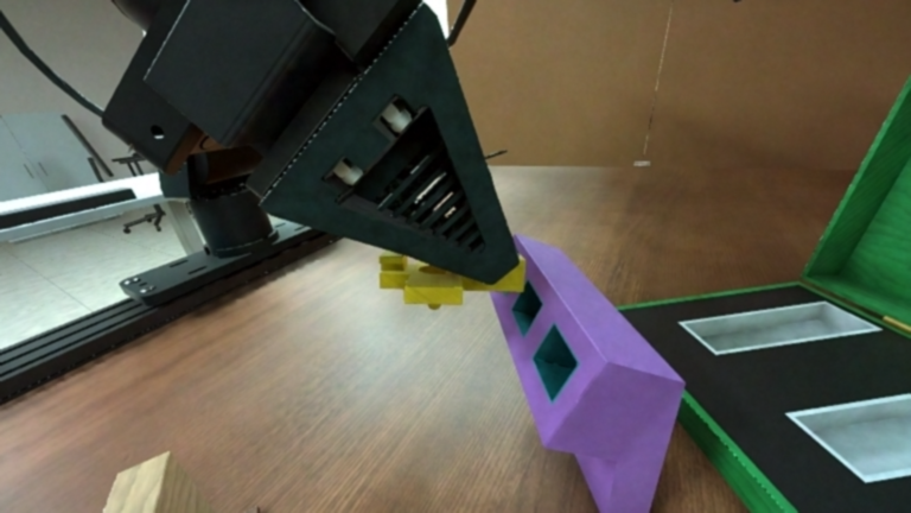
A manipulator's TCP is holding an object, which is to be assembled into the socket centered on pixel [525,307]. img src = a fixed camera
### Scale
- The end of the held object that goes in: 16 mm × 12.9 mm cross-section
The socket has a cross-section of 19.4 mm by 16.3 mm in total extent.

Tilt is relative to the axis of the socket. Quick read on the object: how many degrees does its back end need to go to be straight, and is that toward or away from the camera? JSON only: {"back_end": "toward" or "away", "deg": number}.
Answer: {"back_end": "toward", "deg": 14.3}
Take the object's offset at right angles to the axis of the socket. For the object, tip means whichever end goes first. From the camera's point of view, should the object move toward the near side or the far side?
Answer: Toward the far side.
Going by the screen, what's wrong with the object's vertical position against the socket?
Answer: It's high
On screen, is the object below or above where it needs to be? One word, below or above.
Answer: above
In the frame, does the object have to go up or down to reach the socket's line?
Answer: It has to go down in the frame.
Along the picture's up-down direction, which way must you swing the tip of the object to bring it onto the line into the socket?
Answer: Downward
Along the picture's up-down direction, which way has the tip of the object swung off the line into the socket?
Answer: Upward
